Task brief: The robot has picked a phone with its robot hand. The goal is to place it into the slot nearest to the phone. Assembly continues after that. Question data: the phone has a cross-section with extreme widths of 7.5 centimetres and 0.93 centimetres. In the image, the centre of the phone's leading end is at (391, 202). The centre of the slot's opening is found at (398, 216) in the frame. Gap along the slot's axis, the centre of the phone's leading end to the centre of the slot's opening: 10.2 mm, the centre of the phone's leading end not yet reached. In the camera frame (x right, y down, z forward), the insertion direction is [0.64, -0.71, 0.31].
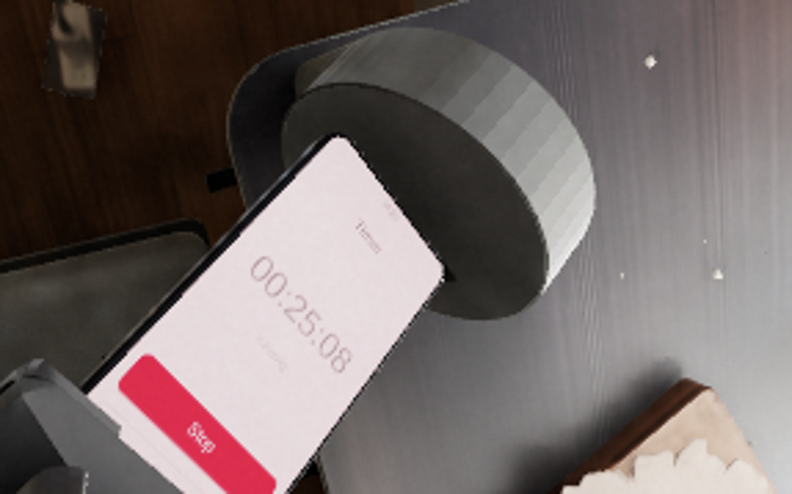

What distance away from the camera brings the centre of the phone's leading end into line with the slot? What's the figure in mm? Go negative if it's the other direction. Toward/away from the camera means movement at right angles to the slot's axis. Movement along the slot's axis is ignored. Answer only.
21
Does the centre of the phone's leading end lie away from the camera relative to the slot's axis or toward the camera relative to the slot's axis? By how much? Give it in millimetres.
toward, 21 mm
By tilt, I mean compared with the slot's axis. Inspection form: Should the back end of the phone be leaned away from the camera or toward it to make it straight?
The back end should be leaned 4.6° away from the camera.
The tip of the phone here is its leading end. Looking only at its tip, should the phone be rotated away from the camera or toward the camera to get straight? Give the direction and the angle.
Toward the camera, 4.6°
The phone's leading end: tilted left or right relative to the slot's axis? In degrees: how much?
left, 1.0°
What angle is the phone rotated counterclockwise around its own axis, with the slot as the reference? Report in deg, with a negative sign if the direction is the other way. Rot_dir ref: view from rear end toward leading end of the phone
0.5
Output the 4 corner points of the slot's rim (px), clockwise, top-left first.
(334, 147), (351, 140), (459, 281), (439, 282)
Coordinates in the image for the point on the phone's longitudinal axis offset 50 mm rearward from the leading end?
(317, 290)
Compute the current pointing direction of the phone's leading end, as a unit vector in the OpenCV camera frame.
[0.61, -0.69, 0.38]
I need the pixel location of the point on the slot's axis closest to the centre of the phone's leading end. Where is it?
(384, 232)
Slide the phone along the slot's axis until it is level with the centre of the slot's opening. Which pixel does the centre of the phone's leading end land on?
(406, 185)
